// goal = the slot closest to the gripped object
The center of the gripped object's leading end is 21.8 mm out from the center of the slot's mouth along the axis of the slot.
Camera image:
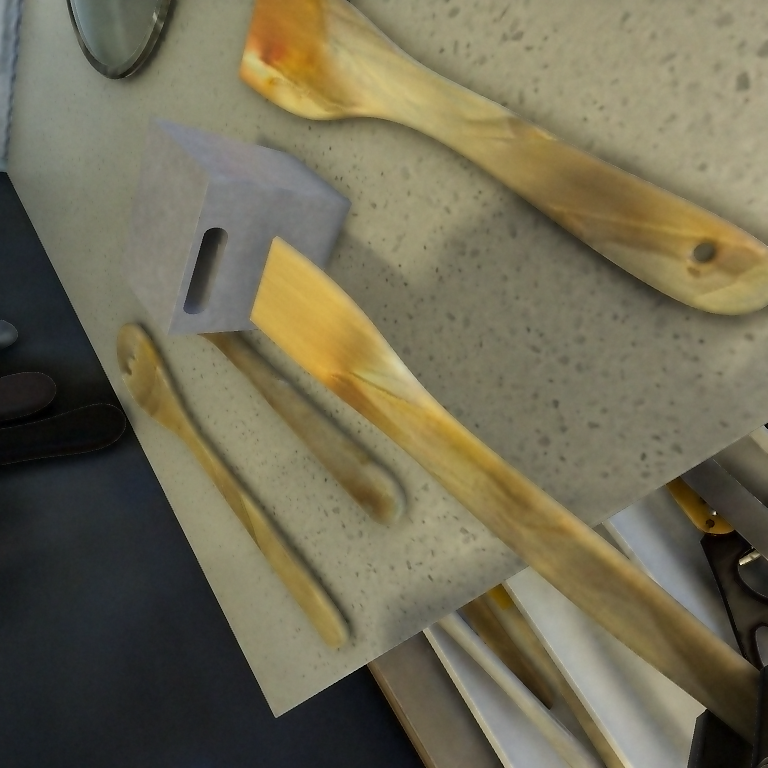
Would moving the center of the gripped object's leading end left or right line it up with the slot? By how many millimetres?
16.1 mm left
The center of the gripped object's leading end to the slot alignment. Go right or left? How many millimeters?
16.1 mm left
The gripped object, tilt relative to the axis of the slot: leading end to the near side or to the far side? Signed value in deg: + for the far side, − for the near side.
+1.8
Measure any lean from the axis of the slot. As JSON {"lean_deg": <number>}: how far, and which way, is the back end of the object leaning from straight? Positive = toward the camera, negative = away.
{"lean_deg": 1.8}
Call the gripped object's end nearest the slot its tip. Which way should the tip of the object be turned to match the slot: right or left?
Right
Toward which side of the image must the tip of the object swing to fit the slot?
Right
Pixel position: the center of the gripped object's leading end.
x=263, y=279
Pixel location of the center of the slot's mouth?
x=205, y=273
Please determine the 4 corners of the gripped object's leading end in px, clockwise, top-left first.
x=271, y=235, x=282, y=236, x=257, y=318, x=246, y=319
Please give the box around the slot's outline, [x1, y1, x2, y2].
[183, 227, 227, 314]
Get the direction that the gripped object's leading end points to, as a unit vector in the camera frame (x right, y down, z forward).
[-0.69, -0.58, 0.43]
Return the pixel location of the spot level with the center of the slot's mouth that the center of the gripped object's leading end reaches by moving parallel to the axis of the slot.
x=236, y=250
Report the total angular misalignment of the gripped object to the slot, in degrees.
5.4
